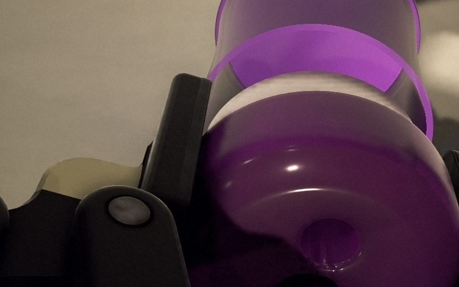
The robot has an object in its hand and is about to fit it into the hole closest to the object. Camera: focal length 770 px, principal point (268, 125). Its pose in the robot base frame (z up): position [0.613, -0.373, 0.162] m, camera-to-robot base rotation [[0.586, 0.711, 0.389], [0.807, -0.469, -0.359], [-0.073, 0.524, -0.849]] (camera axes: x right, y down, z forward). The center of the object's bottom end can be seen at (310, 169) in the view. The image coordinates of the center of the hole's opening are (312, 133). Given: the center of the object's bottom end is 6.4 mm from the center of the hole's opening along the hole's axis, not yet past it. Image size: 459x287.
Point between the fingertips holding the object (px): (311, 155)
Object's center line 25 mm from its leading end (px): (314, 264)
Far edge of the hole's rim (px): (308, 221)
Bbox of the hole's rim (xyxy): [201, 30, 426, 221]
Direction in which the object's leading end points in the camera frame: [0.02, -0.52, 0.85]
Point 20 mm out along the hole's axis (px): (309, 199)
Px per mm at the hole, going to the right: 5.5
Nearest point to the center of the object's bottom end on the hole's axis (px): (311, 152)
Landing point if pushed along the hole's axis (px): (311, 150)

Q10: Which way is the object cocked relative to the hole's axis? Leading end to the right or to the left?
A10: Left

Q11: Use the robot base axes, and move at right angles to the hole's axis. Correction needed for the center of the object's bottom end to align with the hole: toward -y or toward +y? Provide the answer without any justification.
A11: +y

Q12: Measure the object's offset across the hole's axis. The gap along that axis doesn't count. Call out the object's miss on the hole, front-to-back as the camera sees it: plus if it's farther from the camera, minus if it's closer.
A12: +3.7 mm

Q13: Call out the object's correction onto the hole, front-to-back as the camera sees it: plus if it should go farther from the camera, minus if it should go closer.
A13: -3.7 mm

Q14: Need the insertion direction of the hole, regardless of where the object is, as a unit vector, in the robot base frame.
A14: [0.00, 0.00, -1.00]

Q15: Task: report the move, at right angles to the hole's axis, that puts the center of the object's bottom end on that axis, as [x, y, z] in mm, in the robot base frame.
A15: [-2.9, 2.2, 0.0]
